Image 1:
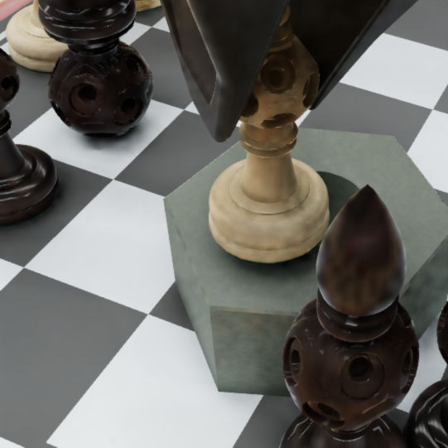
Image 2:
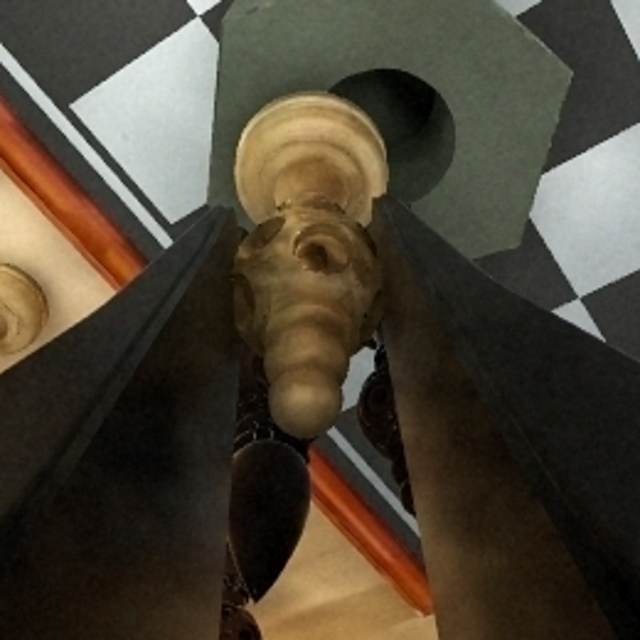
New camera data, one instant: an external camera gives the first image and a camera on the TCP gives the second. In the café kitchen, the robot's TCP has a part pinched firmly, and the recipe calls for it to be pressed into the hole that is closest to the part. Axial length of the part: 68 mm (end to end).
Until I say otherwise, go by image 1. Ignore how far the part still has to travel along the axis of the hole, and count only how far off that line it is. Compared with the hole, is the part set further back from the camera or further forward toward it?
Further forward
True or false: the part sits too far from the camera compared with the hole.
False
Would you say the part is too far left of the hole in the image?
Yes
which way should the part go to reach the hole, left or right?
right
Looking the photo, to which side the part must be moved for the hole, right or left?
Right
